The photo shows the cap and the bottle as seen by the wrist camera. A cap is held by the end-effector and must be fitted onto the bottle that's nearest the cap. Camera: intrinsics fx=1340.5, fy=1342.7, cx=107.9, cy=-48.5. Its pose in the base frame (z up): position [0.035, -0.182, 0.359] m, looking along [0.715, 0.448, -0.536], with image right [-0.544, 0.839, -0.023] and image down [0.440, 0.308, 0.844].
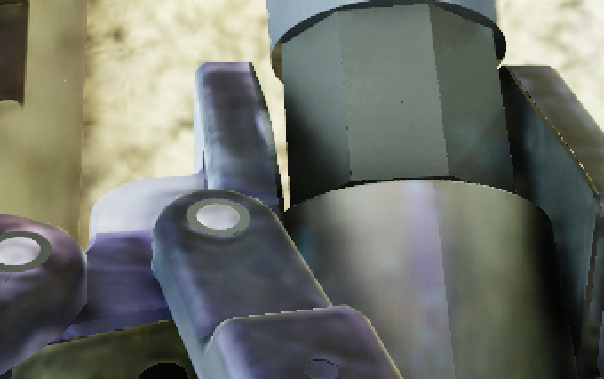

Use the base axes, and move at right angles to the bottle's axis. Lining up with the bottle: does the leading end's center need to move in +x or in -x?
+x

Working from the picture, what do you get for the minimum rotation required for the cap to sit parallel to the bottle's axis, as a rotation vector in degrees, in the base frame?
[-1, 1, 0]

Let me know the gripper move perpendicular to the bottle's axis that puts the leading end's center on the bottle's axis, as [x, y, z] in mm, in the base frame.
[2.2, 2.3, 0.0]
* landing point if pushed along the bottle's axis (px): (400, 210)
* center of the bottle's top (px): (402, 220)
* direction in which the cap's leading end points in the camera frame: [0.03, -0.83, 0.56]

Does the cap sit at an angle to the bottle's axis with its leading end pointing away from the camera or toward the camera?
away

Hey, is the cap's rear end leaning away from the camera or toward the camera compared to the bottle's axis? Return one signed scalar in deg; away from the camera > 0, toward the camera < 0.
-2
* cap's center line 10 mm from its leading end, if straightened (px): (412, 328)

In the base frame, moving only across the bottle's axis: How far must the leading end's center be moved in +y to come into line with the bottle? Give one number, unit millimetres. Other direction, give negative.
2.3
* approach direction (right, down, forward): [0.02, -0.84, 0.54]
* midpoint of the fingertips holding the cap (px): (372, 128)
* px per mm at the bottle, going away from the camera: 3.2
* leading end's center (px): (403, 239)
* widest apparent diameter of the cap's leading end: 294 px
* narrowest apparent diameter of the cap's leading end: 110 px

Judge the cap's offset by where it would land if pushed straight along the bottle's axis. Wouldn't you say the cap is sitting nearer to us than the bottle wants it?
Yes

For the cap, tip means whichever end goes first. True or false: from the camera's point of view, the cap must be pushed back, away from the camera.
True
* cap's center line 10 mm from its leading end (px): (412, 327)
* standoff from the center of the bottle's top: 3.3 mm
